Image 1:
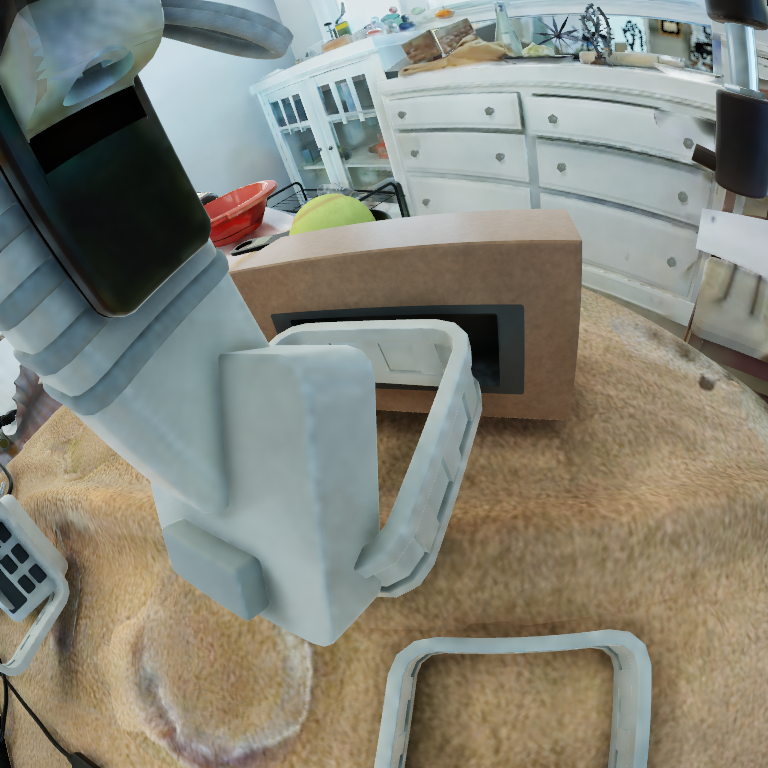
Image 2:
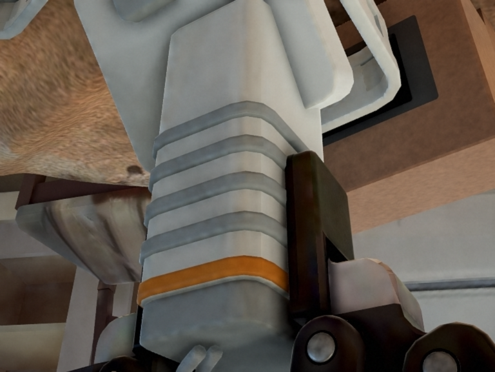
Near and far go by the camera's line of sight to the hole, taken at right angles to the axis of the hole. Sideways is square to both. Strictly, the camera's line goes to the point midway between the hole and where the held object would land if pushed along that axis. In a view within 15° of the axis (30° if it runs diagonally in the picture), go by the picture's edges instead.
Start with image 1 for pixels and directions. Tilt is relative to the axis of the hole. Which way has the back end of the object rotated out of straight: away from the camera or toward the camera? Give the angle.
Away from the camera, 12°
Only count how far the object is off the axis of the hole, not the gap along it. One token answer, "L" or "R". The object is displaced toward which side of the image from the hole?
L
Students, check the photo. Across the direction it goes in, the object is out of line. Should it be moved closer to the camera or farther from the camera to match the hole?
Farther
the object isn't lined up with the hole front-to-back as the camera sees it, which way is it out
forward, toward the camera
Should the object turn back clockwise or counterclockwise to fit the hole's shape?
clockwise
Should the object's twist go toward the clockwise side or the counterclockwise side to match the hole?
clockwise
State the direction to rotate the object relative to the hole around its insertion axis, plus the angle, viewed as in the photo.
clockwise, 4°
